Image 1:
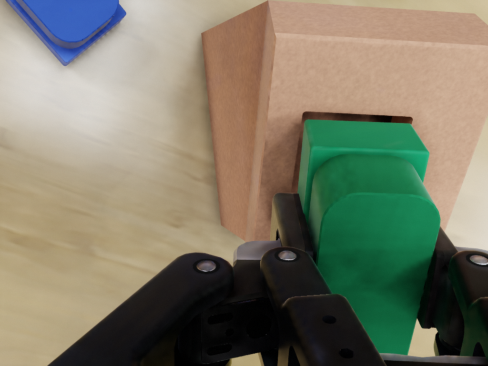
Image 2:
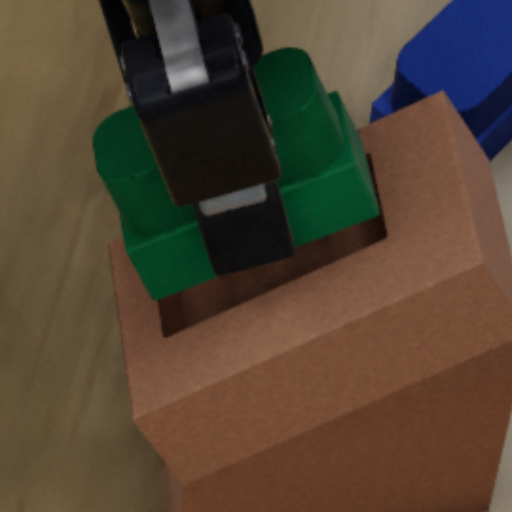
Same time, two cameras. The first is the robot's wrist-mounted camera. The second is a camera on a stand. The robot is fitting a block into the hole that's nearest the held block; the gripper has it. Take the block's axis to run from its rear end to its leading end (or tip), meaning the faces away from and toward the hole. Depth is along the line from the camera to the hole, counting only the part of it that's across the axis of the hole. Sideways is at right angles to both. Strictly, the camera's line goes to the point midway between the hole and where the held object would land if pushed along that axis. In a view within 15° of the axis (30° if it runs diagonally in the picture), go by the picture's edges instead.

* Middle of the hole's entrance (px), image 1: (339, 201)
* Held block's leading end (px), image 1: (344, 213)
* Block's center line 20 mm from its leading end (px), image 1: (355, 251)
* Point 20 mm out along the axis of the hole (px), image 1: (350, 241)
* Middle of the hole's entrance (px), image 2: (267, 245)
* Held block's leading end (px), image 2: (258, 220)
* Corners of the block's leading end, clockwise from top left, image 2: (139, 226), (362, 140), (380, 215), (152, 302)
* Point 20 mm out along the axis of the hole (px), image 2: (232, 196)
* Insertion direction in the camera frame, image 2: [0.44, 0.62, 0.65]
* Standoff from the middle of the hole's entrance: 9 mm
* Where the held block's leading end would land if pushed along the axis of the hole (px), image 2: (273, 241)
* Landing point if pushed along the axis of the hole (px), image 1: (340, 197)
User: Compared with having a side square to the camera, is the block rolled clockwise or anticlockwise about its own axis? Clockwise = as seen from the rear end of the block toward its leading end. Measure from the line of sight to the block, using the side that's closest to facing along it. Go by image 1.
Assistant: Clockwise
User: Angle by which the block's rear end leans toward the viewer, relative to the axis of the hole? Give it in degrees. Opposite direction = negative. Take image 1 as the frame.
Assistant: 7
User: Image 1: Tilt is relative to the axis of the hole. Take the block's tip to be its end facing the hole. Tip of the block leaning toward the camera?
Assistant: No
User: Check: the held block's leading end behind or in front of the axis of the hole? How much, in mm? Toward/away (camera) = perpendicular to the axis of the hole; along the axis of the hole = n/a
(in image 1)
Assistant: 2 mm in front
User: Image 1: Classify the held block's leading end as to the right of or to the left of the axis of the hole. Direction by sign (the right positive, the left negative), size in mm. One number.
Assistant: 0
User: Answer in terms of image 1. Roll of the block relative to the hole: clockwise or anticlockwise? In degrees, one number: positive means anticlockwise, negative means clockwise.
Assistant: 2
